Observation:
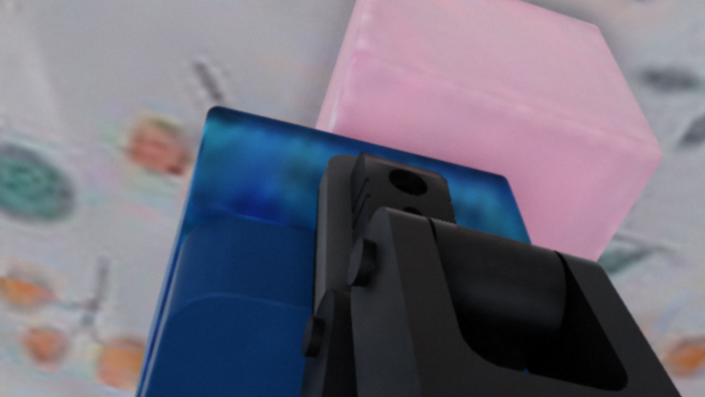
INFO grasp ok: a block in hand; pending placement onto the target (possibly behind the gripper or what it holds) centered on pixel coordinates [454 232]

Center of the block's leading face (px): x=320, y=256
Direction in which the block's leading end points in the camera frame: [-0.07, -0.52, 0.85]
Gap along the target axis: 0.011 m
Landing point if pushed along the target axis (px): x=325, y=224

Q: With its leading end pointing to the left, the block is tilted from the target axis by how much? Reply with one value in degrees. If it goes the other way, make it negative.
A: +8

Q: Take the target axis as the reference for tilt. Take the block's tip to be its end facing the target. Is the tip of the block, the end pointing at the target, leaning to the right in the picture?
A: No

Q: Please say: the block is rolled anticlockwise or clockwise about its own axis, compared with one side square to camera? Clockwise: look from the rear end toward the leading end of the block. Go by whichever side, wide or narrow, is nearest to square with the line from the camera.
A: Clockwise

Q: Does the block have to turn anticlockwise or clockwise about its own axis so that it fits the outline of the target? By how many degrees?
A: 1° anticlockwise

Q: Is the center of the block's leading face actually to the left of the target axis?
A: Yes

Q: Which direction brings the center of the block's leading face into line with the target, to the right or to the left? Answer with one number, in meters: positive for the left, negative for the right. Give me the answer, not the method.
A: -0.030
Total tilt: 8°
